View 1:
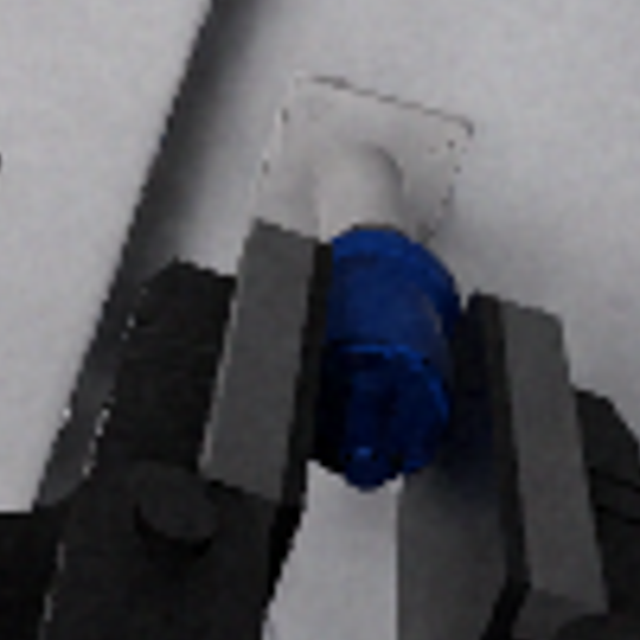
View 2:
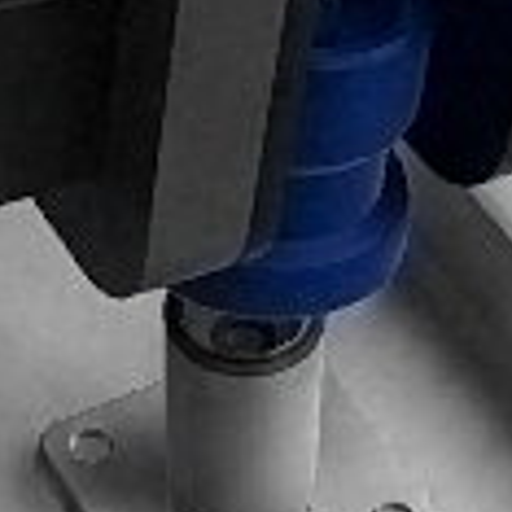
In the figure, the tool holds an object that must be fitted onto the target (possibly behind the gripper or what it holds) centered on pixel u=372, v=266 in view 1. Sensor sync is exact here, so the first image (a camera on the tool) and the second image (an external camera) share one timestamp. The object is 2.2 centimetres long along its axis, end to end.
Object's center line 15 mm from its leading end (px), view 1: (367, 413)
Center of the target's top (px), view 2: (244, 307)
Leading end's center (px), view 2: (258, 226)
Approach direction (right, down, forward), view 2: [-0.11, 0.80, 0.59]

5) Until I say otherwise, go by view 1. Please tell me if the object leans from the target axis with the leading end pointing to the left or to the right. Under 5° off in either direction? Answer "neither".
Right
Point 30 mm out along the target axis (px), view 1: (410, 491)
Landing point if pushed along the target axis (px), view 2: (255, 307)
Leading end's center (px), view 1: (374, 301)
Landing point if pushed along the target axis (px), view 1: (368, 262)

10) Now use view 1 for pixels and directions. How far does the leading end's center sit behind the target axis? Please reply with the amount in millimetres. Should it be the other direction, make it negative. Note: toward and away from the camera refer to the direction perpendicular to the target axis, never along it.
-0.5
